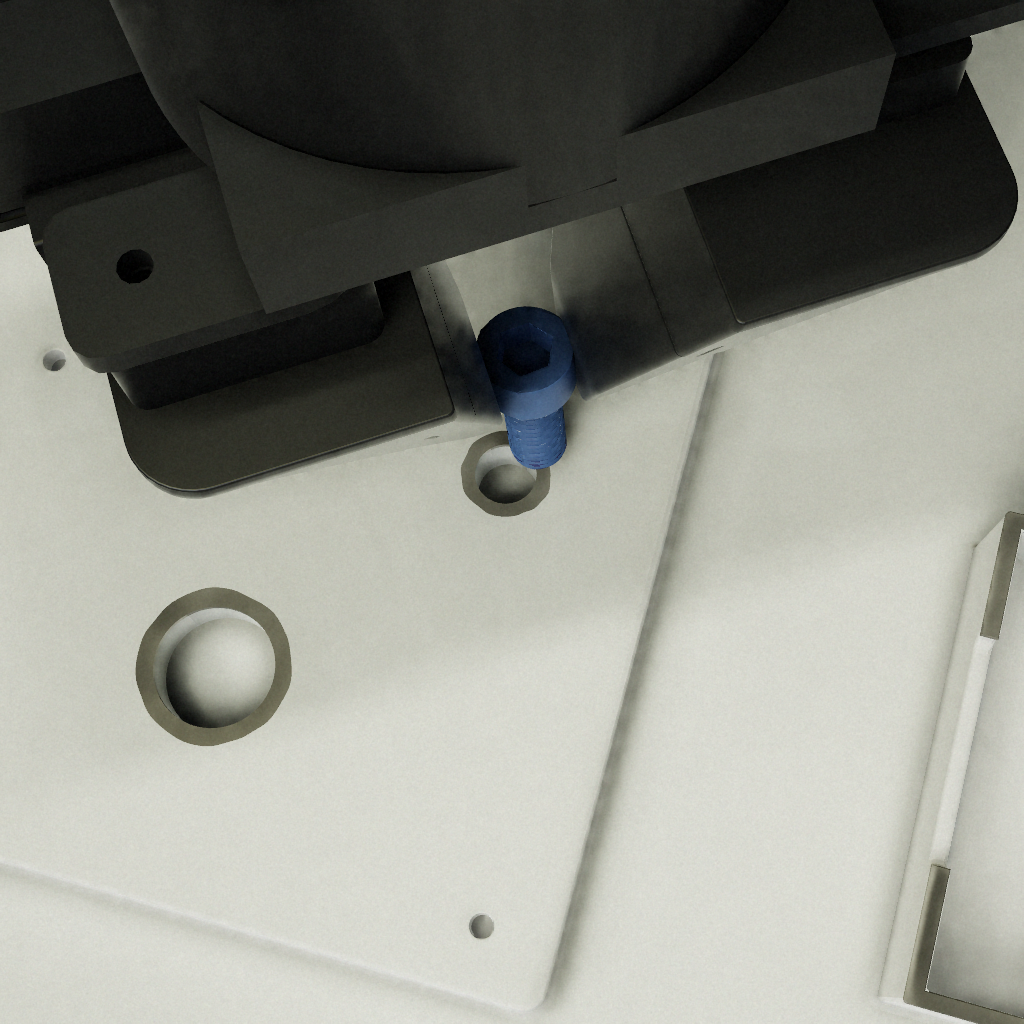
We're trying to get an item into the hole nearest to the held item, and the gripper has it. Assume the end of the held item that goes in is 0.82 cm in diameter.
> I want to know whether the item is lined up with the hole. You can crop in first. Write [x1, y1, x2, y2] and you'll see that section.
[420, 300, 660, 540]
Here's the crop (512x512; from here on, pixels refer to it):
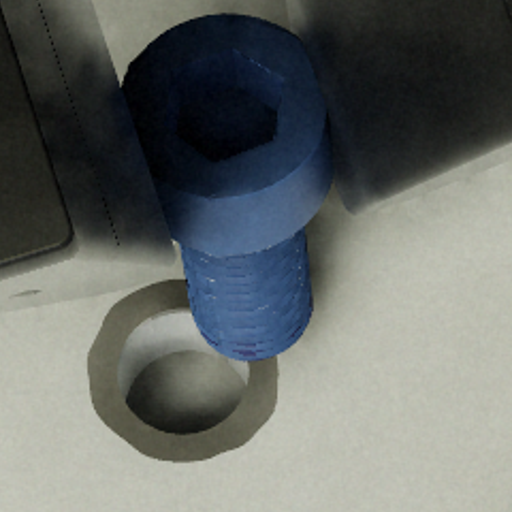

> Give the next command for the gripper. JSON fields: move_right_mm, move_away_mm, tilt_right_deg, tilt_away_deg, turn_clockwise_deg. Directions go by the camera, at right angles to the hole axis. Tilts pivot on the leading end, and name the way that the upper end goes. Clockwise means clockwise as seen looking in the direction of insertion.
{"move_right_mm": -5.0, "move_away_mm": -3.8, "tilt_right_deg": 2, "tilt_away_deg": -8, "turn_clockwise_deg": 0}
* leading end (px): [252, 305]
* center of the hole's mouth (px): [183, 371]
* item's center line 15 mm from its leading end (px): [237, 203]
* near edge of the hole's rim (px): [188, 434]
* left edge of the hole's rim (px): [117, 377]
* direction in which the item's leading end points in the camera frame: [0.07, 0.39, 0.92]

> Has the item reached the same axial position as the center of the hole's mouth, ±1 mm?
yes
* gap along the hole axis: 1 mm
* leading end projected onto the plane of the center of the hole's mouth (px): [252, 309]
